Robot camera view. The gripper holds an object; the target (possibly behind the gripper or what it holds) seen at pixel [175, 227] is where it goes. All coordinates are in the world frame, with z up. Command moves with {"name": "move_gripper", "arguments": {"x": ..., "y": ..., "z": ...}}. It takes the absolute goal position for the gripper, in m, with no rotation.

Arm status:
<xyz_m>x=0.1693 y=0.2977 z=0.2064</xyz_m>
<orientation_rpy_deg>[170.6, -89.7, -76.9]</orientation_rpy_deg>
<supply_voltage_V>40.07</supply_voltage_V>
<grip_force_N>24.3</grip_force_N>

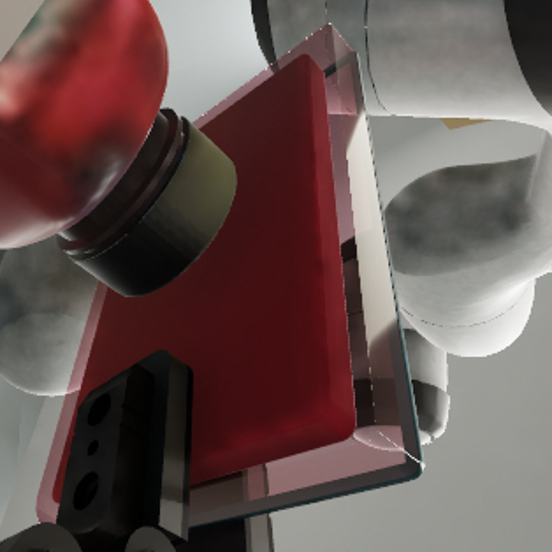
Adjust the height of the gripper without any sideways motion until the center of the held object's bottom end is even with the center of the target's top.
{"name": "move_gripper", "arguments": {"x": 0.1693, "y": 0.2977, "z": 0.1994}}
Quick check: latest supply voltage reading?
40.07 V
